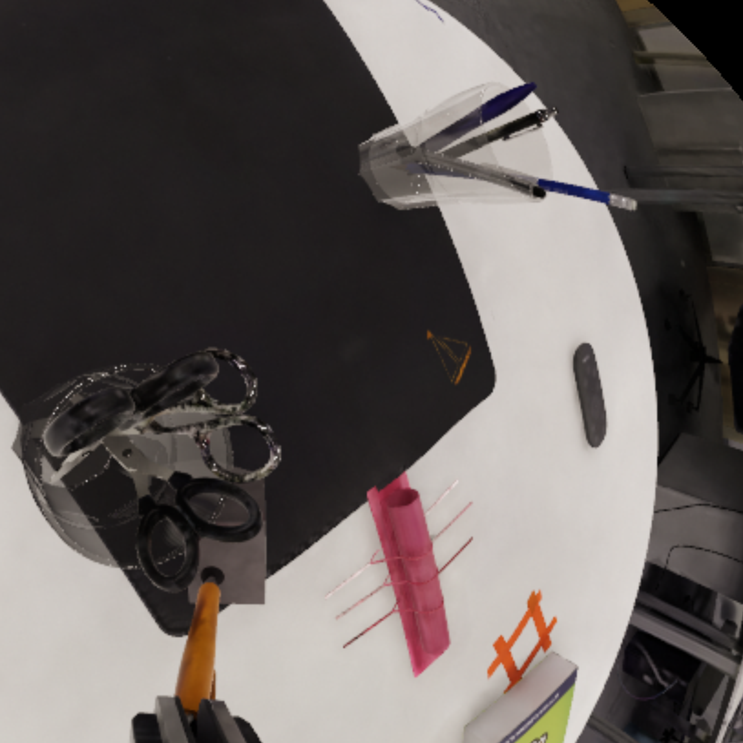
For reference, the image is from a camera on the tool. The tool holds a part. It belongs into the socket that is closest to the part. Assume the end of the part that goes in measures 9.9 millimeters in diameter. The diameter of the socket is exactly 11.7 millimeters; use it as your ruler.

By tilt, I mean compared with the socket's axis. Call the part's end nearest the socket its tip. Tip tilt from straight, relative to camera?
15° away from the camera.

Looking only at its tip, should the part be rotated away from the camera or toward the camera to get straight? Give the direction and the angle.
Toward the camera, 15°

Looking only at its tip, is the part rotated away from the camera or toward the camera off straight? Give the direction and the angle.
Away from the camera, 15°
